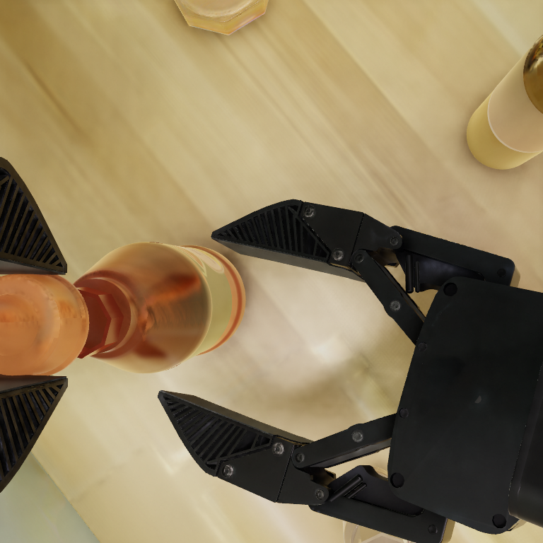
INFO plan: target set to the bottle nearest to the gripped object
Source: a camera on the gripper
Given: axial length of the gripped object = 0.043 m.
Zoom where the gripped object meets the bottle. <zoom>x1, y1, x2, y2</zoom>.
<zoom>0, 210, 180, 390</zoom>
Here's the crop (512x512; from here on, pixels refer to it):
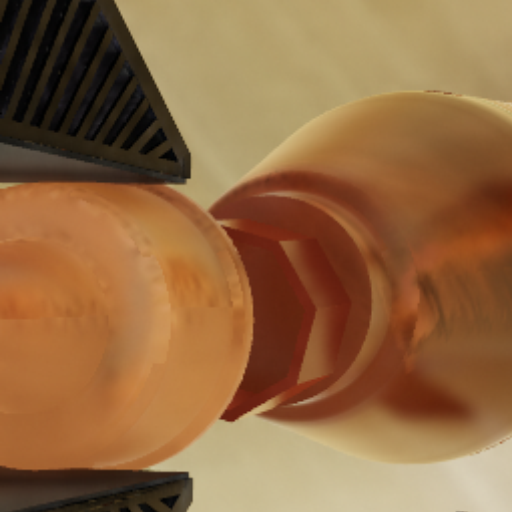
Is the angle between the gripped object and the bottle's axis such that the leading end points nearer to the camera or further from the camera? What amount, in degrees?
1° nearer
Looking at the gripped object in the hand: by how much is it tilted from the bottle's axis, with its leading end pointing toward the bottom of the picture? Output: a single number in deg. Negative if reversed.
4
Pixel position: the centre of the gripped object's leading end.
x=112, y=323
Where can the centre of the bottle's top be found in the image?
x=218, y=321
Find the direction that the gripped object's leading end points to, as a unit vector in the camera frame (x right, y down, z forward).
[0.12, 0.07, 0.99]
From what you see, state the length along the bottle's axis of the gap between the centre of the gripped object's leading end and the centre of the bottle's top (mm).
28.9
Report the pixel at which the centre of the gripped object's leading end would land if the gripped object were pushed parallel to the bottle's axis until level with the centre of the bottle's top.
x=216, y=306
